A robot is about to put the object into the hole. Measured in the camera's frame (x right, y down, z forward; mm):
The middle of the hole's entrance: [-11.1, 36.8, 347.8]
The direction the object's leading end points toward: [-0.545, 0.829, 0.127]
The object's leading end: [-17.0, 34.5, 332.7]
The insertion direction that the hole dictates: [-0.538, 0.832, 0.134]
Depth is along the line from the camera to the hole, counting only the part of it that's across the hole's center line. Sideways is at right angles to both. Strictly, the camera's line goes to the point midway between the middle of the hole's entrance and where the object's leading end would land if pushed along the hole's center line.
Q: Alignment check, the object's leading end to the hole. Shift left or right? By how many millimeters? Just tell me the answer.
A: 6 mm right
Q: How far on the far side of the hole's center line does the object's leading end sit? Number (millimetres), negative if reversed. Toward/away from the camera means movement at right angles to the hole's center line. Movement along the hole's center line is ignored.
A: -15
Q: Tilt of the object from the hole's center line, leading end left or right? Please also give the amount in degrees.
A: 0°
